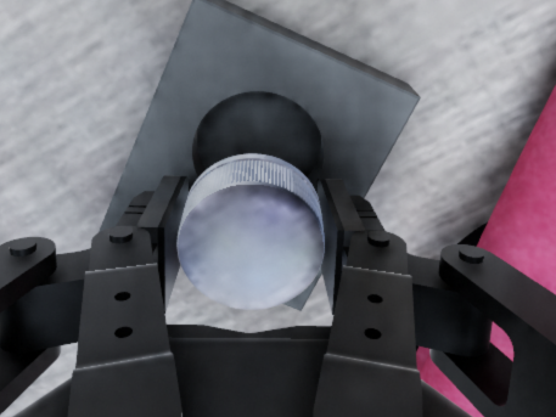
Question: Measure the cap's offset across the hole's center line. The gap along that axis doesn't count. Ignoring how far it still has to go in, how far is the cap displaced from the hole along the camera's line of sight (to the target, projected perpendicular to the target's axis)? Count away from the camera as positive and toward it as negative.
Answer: +14.2 mm
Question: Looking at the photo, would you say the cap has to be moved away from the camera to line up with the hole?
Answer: No
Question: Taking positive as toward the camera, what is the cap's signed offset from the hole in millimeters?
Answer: -14.2 mm
